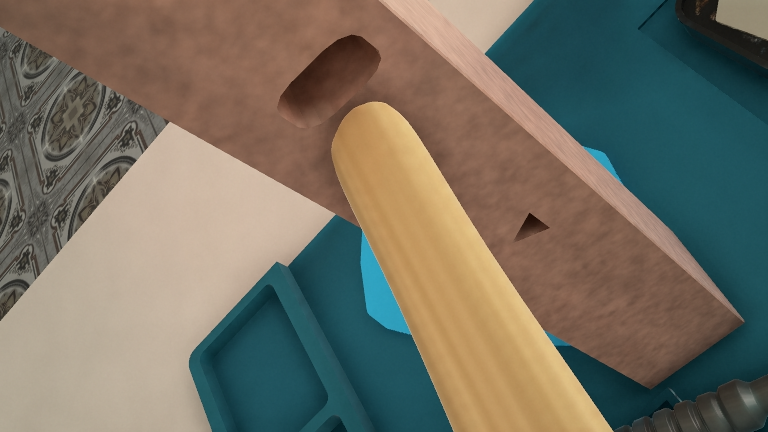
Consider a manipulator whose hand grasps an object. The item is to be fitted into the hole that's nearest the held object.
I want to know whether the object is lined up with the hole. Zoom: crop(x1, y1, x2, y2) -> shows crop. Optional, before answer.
crop(150, 20, 490, 360)
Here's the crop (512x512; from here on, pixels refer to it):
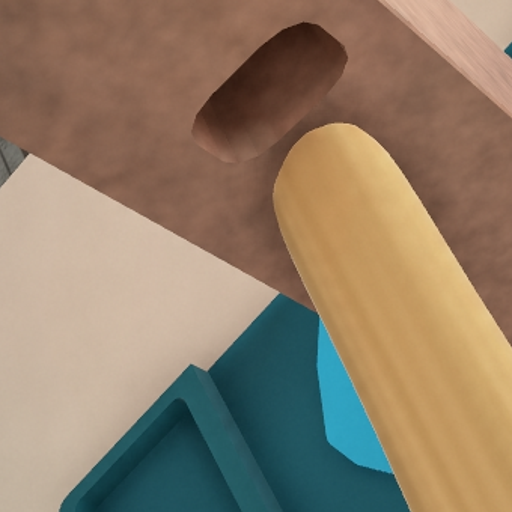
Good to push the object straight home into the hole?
No. Move the object 2.8 mm toward the viewer. Then push it straight in.
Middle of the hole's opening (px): [269, 95]
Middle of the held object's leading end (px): [308, 146]
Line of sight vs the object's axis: 43°
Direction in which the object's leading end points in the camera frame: [-0.35, -0.68, 0.65]
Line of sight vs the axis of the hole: 41°
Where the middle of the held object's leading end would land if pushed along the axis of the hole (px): [291, 114]
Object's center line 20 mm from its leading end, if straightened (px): [405, 328]
